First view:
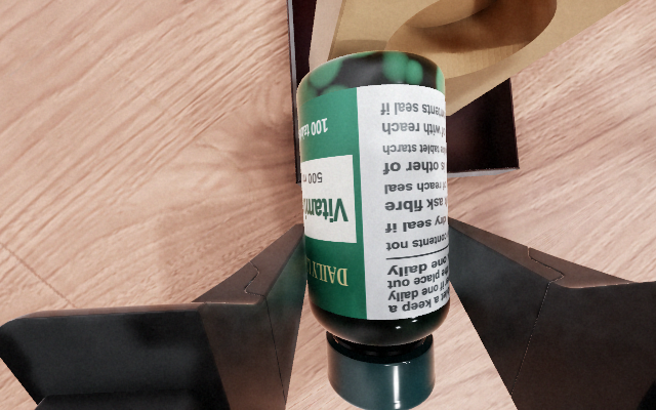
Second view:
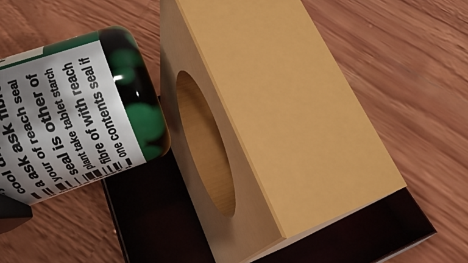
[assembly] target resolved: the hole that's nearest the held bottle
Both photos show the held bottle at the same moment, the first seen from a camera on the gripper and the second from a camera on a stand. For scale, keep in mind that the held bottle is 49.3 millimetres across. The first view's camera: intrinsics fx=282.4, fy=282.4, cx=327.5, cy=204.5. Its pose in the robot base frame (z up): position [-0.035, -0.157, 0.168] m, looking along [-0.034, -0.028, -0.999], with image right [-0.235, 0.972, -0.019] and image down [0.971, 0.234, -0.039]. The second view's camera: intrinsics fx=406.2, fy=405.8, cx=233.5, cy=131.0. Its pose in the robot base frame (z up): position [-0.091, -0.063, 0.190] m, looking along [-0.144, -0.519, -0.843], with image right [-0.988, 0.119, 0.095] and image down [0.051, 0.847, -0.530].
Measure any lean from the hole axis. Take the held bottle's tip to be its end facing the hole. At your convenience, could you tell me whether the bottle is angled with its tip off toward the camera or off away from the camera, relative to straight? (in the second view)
Toward
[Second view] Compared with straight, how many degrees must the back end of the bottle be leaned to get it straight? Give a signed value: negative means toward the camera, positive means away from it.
-6°
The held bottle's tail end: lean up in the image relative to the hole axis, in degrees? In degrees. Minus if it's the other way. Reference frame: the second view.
-2
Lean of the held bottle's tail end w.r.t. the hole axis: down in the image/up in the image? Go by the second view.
Down
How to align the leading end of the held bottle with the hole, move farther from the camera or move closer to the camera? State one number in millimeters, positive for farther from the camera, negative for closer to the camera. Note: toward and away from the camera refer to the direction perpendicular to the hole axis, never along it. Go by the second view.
-20
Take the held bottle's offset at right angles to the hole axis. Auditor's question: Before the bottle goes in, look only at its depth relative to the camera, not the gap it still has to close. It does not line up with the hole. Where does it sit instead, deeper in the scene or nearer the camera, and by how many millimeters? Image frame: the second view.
Deeper in the scene, 20 mm
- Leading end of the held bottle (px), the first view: (367, 78)
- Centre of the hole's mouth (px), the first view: (460, 43)
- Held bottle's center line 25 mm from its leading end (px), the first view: (370, 151)
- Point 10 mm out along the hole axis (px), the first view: (462, 73)
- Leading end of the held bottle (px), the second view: (151, 88)
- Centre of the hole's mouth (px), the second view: (203, 145)
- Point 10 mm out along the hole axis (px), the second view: (173, 155)
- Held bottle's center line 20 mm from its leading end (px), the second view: (97, 106)
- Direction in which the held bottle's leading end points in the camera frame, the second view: [0.92, -0.34, 0.20]
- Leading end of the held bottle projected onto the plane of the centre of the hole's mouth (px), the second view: (171, 82)
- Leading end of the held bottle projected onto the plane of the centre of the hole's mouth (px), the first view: (365, 57)
